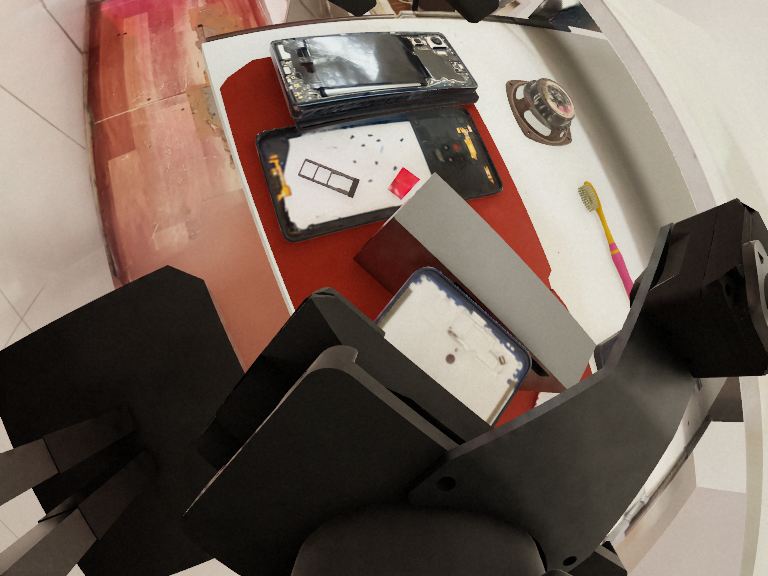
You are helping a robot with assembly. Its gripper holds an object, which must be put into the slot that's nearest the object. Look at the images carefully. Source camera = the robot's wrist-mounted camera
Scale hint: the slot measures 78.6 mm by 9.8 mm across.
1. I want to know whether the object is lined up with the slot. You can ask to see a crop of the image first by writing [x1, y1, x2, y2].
[360, 130, 640, 410]
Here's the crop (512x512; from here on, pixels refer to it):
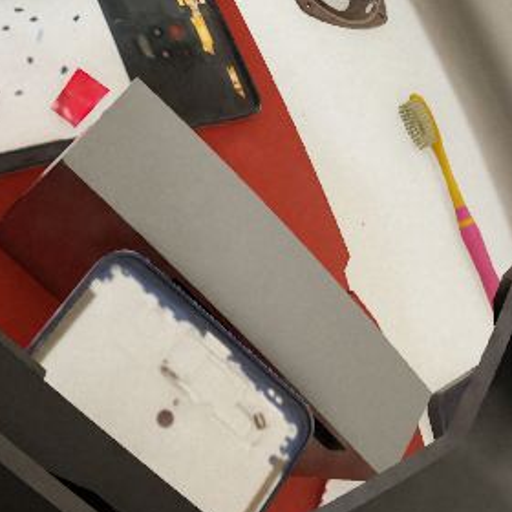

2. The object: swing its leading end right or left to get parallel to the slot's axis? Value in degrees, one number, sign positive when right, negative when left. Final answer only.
-1

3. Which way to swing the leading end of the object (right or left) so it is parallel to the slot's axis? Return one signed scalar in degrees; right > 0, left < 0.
-1

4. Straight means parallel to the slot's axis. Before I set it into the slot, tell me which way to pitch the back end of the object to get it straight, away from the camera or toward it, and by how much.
Toward the camera by 4°

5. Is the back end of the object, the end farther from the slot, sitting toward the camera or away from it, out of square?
Away from it

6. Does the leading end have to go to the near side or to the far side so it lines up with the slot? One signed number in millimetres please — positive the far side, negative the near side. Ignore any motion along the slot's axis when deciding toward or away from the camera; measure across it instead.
18.0

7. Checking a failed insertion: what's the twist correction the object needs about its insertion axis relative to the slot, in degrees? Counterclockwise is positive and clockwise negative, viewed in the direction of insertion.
-4°

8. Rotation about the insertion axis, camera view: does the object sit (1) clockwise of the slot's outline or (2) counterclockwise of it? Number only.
2

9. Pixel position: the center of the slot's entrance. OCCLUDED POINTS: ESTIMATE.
[259, 371]

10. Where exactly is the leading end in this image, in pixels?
[223, 333]

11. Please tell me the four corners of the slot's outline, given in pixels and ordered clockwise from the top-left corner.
[158, 284], [175, 277], [348, 450], [327, 450]

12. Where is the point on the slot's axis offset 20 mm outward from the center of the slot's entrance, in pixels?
[224, 426]

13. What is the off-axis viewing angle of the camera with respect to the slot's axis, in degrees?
65

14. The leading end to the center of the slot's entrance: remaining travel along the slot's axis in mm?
4.7 mm

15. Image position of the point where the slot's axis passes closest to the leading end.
[251, 384]

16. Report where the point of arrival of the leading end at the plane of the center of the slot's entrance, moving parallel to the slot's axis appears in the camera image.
[232, 320]
